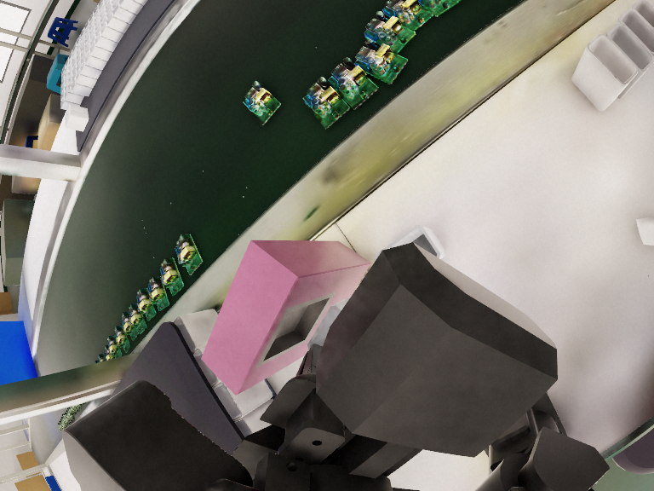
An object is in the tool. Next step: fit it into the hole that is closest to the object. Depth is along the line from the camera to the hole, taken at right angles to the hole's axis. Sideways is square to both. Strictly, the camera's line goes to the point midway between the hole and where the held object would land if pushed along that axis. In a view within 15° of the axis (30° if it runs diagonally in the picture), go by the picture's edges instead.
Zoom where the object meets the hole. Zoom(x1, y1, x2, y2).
zoom(220, 210, 410, 400)
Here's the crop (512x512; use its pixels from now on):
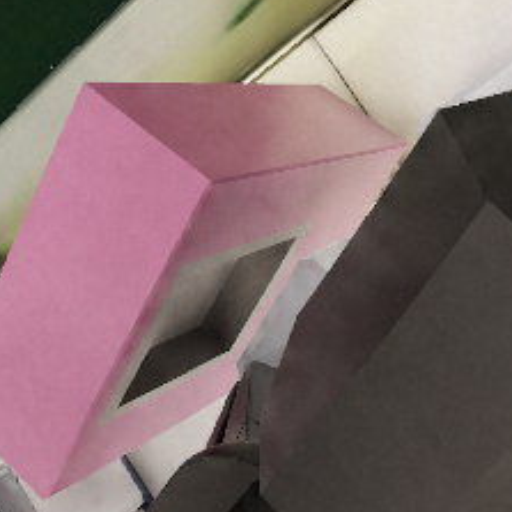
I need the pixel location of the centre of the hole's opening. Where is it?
(212, 318)
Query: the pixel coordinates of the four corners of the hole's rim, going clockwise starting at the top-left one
(189, 275), (297, 236), (230, 350), (116, 408)
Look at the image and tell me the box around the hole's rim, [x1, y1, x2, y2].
[116, 236, 297, 408]
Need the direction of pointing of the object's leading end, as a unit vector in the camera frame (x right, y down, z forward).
[-0.71, -0.58, 0.41]
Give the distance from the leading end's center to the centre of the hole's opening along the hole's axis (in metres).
0.0148 m
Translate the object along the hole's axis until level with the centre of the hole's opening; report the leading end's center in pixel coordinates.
(277, 243)
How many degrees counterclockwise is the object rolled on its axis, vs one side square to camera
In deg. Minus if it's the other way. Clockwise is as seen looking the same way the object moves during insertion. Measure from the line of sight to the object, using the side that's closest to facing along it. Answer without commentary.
35
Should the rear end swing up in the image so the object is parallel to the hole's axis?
yes
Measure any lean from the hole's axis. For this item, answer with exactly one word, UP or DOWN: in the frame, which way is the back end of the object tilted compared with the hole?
DOWN
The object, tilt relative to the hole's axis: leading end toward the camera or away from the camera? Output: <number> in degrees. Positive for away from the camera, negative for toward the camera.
2
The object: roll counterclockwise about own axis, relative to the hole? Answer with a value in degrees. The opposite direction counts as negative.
10
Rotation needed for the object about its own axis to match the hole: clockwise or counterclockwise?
clockwise
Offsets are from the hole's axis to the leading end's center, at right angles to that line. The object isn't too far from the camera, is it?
Yes, it is.
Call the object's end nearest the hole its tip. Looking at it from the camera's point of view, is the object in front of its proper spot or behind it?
behind
